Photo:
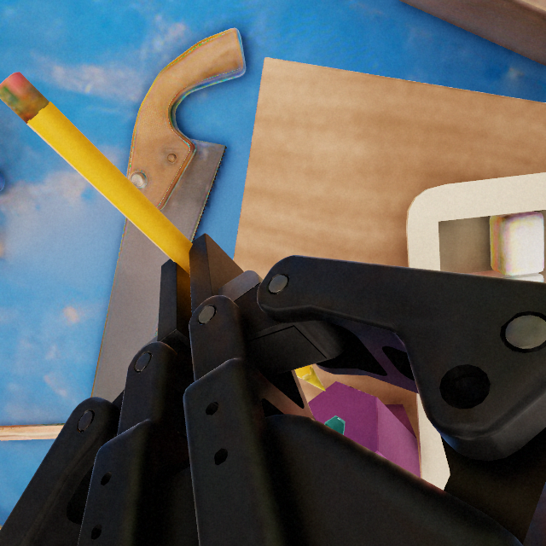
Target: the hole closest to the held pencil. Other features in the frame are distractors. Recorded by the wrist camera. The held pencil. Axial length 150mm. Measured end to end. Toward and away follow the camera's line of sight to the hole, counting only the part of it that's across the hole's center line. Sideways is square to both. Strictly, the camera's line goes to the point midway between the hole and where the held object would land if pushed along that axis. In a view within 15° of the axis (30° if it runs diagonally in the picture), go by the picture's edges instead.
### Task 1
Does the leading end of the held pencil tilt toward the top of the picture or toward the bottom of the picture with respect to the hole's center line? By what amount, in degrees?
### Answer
0.9° down
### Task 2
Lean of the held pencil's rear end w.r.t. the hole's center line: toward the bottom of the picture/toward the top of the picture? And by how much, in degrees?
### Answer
0.9° up
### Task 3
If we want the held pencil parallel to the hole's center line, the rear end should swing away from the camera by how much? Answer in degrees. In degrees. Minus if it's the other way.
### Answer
-2.0
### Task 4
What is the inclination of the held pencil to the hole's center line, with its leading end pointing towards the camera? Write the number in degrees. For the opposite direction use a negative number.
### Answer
2.0
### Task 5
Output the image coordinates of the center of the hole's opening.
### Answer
[333, 428]
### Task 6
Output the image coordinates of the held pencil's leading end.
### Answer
[325, 390]
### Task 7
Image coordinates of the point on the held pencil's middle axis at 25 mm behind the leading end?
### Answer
[292, 359]
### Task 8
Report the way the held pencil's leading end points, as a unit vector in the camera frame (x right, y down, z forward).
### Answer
[0.57, 0.63, 0.53]
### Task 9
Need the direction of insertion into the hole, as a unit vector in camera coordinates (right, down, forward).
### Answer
[0.56, 0.61, 0.56]
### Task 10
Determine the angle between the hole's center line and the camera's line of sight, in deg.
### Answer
36.6
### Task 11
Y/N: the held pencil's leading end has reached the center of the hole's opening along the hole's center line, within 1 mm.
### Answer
no
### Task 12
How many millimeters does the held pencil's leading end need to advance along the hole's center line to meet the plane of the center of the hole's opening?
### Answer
16 mm
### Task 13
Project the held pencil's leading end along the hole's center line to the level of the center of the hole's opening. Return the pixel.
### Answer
[342, 407]
